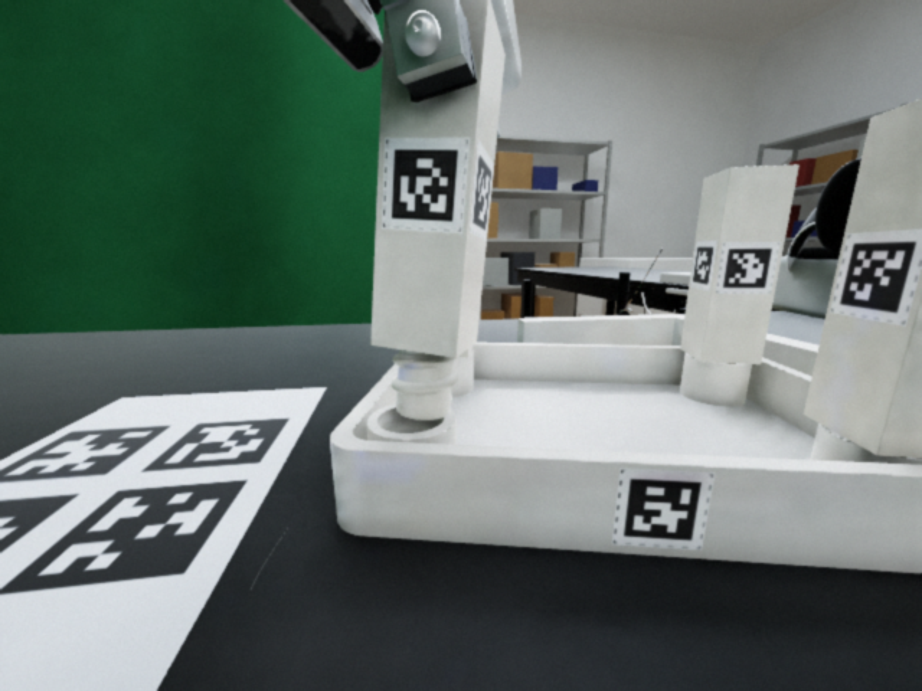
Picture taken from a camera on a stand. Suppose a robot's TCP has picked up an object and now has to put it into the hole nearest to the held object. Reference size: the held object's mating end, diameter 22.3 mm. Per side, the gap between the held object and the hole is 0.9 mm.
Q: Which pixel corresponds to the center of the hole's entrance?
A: (411, 417)
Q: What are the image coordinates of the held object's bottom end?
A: (422, 410)
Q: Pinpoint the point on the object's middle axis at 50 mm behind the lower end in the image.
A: (432, 276)
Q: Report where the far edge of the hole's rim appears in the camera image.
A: (411, 405)
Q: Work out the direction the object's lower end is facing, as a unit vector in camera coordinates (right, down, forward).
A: [-0.09, 0.98, 0.20]
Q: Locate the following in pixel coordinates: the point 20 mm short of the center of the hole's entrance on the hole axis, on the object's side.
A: (409, 365)
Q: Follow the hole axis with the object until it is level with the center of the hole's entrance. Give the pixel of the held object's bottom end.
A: (423, 414)
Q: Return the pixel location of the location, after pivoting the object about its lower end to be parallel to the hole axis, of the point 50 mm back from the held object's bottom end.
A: (419, 276)
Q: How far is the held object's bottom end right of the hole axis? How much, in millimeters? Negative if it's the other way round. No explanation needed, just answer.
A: +4
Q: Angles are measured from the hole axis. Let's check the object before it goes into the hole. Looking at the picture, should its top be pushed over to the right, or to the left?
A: Left
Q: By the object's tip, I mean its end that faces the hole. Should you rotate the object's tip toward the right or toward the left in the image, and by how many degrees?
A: Toward the right, 5°
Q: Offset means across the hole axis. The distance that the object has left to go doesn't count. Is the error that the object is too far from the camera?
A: Yes
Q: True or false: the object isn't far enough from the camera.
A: False
